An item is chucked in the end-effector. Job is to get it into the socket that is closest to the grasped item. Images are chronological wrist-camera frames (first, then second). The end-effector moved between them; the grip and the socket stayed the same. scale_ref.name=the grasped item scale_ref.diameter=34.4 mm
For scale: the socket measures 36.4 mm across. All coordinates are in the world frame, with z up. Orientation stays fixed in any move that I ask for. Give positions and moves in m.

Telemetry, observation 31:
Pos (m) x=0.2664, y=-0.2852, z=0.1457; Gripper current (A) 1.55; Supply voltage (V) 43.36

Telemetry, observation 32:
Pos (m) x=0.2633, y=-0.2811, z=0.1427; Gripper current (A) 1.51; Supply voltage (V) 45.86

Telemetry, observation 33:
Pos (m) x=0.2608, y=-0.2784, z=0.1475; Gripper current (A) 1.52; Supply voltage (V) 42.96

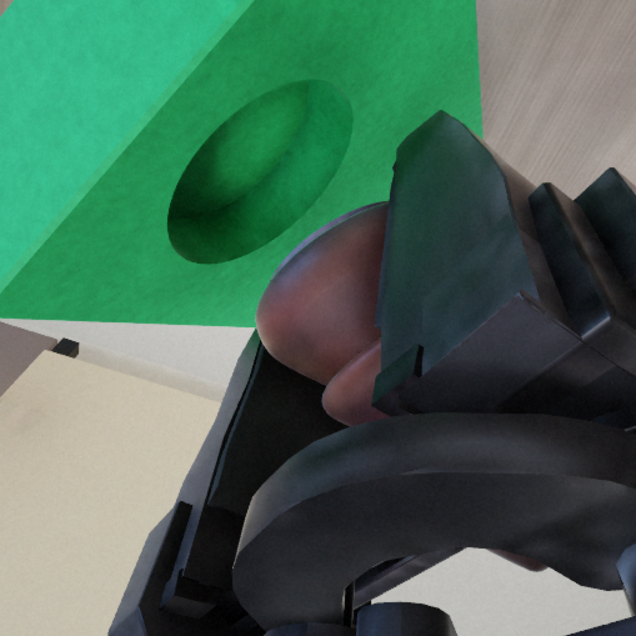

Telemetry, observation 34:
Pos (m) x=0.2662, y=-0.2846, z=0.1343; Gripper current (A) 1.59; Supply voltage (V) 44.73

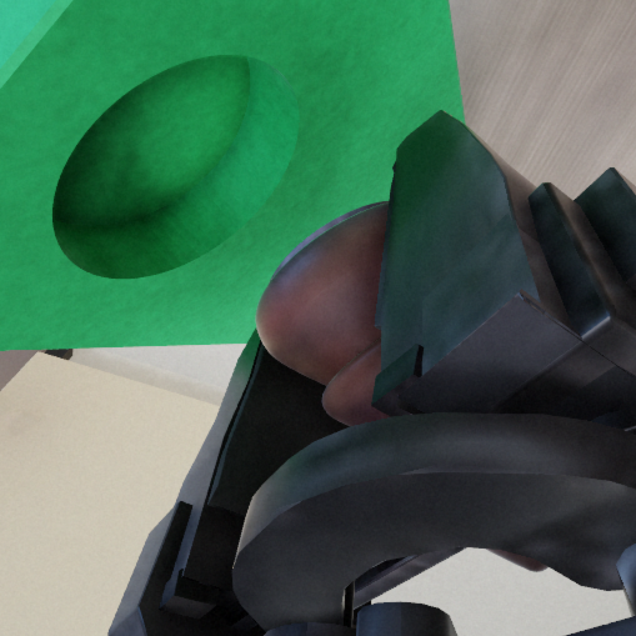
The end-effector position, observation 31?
x=0.2664, y=-0.2852, z=0.1457
